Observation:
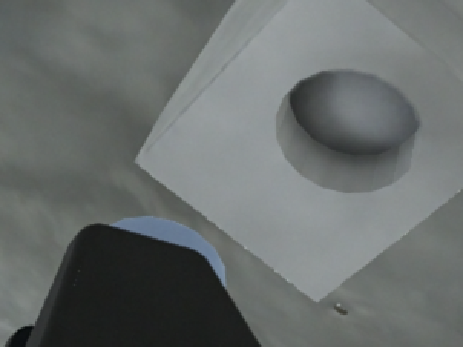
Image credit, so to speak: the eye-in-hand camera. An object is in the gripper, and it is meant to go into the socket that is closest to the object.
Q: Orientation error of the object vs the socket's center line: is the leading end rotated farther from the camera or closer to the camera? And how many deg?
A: 0.6° closer

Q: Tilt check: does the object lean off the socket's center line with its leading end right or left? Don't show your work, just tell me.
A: Left

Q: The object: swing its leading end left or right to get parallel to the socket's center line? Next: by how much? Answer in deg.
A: 6.2° right

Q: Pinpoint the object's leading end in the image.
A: [155, 270]

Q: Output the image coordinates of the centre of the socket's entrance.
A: [347, 133]

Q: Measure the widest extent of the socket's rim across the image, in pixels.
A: 148

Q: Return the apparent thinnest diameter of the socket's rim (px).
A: 122

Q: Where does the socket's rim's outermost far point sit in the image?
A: [324, 188]

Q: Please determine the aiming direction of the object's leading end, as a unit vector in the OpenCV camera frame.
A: [0.15, -0.57, 0.81]

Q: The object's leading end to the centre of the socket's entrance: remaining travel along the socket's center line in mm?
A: 35.7 mm

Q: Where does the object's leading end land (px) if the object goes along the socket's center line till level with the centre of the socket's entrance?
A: [227, 114]

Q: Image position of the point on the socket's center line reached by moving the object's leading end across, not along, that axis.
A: [303, 299]
